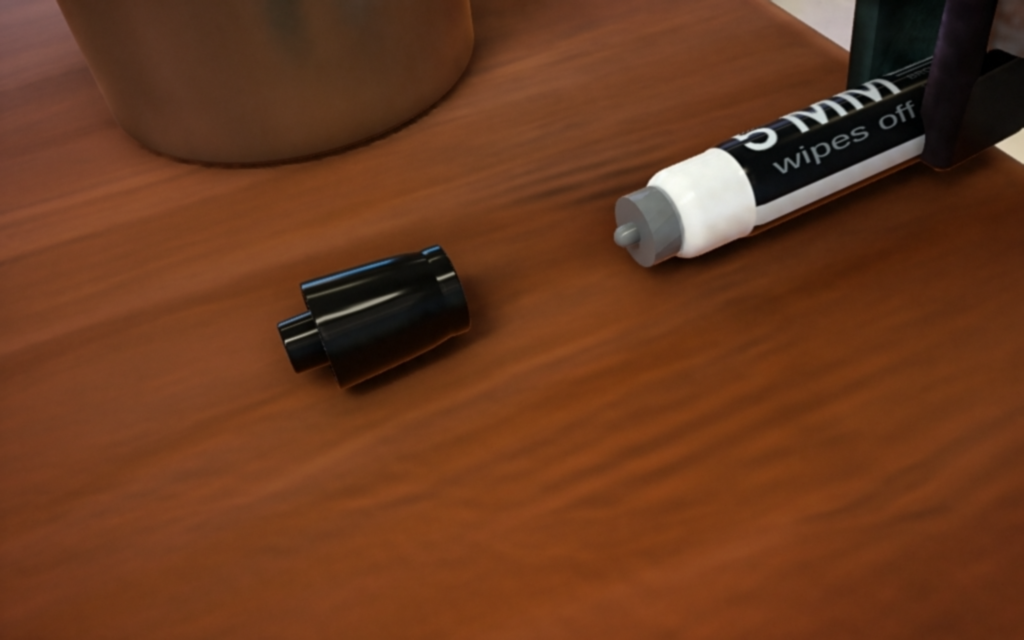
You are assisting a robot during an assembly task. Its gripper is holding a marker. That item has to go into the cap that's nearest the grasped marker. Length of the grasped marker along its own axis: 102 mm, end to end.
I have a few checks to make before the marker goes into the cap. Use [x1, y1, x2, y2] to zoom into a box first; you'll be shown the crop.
[320, 0, 820, 500]
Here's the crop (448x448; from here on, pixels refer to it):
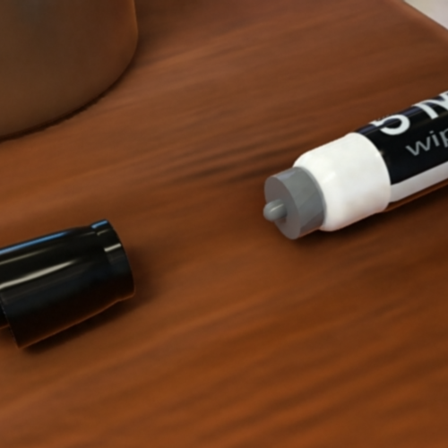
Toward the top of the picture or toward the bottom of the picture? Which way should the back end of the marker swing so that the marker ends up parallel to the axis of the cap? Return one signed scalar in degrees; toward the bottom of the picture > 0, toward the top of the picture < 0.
2
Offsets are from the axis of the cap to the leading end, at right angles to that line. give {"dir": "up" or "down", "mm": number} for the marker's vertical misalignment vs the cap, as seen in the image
{"dir": "down", "mm": 2.3}
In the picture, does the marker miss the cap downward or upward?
It misses downward in the picture.
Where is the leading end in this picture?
(264, 215)
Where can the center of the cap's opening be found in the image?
(118, 257)
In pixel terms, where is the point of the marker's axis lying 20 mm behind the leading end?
(351, 178)
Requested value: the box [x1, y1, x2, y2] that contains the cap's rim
[104, 221, 134, 291]
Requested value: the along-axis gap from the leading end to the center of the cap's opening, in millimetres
29.1
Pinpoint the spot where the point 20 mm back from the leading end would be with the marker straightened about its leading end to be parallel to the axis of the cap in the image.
(352, 182)
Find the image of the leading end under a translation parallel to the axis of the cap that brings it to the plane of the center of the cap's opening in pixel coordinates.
(125, 268)
